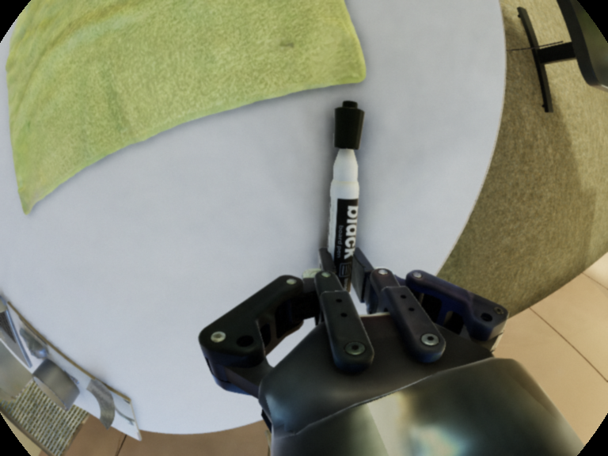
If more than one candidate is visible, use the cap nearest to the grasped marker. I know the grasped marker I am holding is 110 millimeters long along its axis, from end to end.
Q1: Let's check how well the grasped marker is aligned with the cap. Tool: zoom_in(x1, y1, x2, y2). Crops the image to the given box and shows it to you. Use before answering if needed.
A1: zoom_in(290, 110, 400, 220)
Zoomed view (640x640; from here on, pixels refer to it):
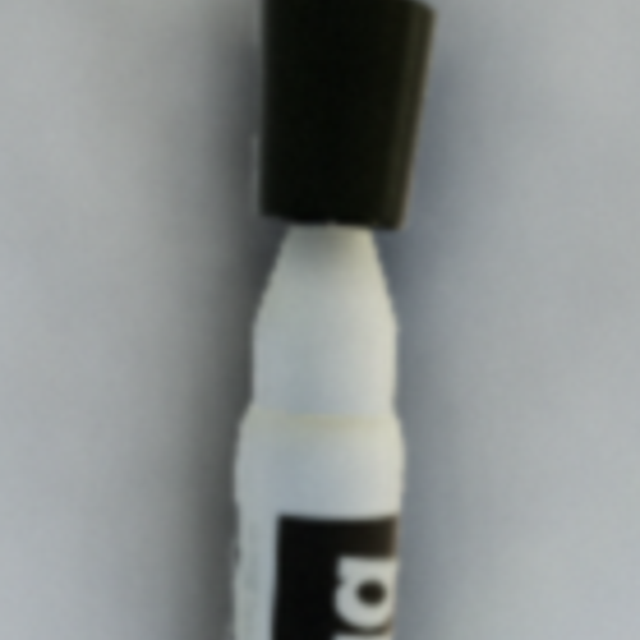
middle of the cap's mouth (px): [329, 219]
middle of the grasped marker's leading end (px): [329, 227]
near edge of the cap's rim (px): [329, 216]
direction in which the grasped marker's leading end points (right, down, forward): [0.02, -0.95, -0.30]

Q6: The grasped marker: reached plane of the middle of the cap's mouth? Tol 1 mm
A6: yes
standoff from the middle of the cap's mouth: 0.8 mm
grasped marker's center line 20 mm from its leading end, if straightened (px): [310, 420]
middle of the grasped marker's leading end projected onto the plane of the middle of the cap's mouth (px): [330, 219]

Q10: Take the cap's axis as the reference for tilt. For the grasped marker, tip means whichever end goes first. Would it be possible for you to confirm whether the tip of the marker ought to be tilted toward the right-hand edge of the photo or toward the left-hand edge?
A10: It ought to be tilted toward the right-hand edge.

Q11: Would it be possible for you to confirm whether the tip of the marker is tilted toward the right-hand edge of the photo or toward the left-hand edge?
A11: It is tilted toward the left-hand edge.
